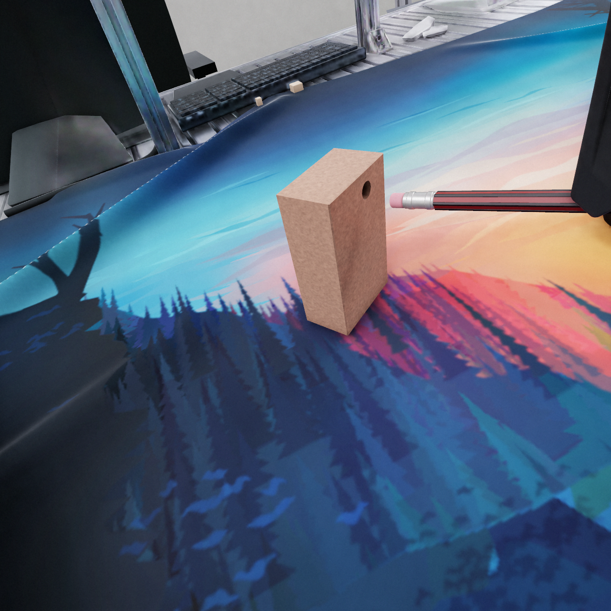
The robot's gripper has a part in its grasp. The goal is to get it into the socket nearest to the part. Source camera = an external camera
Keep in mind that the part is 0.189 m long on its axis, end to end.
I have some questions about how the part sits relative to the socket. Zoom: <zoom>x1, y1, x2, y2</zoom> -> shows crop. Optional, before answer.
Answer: <zoom>340, 100, 490, 250</zoom>
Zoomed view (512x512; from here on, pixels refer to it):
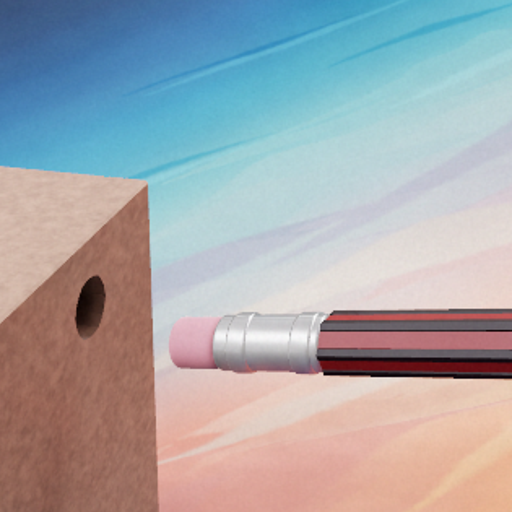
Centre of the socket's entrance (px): [90, 307]
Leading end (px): [178, 342]
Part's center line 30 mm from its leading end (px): [388, 343]
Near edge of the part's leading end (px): [166, 341]
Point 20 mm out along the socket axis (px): [215, 327]
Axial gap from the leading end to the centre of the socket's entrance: 15 mm
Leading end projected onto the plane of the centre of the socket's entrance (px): [83, 327]

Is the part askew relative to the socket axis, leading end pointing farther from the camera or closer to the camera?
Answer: Farther

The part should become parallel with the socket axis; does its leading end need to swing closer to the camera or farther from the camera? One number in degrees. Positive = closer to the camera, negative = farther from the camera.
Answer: 5

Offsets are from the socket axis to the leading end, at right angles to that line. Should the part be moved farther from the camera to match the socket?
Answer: Yes

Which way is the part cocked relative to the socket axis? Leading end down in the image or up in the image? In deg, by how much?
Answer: Down, 8°

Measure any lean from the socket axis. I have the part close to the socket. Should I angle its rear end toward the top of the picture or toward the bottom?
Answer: Bottom

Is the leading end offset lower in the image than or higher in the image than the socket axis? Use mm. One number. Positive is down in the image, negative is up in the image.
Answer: 3

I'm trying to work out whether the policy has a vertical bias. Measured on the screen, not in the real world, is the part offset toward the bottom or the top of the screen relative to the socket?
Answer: Bottom
